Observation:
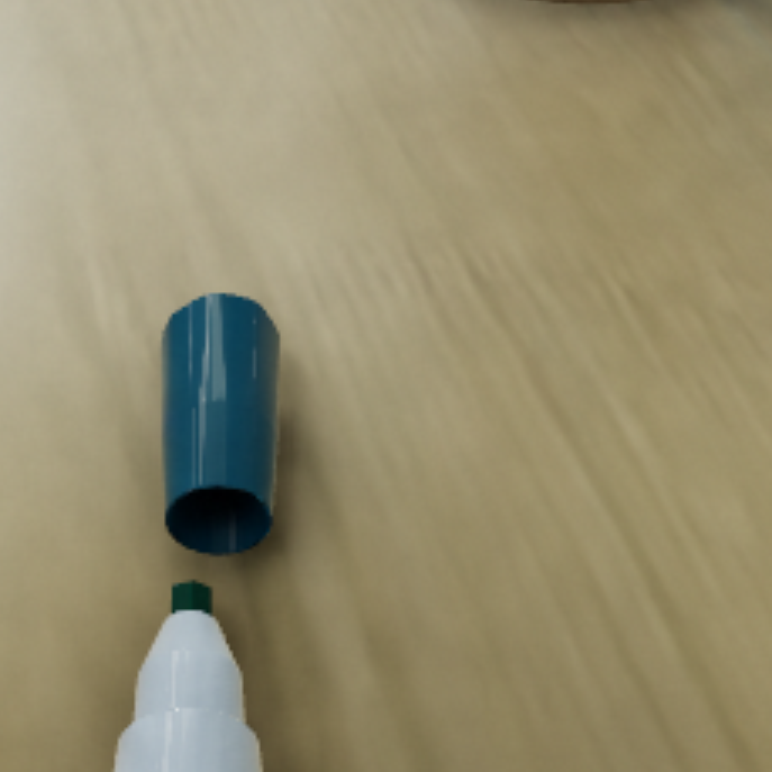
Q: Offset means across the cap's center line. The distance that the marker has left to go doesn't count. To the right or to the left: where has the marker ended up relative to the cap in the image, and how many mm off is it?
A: To the left, 3.8 mm
